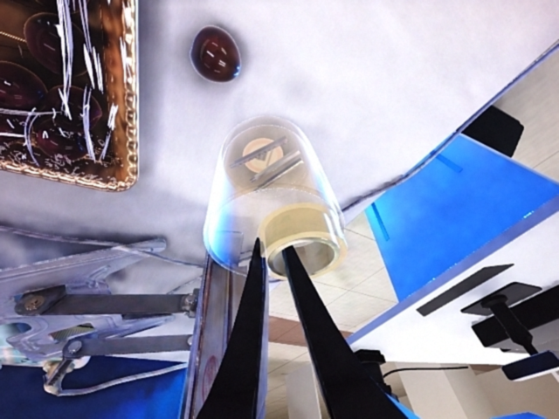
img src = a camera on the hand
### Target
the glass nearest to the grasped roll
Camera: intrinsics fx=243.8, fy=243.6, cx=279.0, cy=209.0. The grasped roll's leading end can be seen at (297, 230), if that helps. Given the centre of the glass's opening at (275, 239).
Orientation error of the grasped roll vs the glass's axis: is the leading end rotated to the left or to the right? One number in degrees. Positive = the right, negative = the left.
-1

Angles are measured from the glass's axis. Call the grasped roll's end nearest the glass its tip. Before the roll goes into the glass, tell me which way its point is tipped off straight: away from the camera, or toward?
Toward

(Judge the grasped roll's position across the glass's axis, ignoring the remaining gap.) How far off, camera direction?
13 mm too close to the camera.

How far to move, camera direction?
13 mm away from the camera.

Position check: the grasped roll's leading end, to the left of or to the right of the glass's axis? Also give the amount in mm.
12 mm right

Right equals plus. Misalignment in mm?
12 mm
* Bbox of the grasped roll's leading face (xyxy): [257, 202, 337, 253]
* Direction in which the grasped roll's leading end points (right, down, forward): [-0.12, -0.72, 0.69]

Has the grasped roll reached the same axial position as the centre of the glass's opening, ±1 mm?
No
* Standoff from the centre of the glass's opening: 7 mm
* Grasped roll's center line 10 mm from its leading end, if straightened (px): (300, 246)
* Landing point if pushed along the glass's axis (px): (295, 221)
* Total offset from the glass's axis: 18 mm
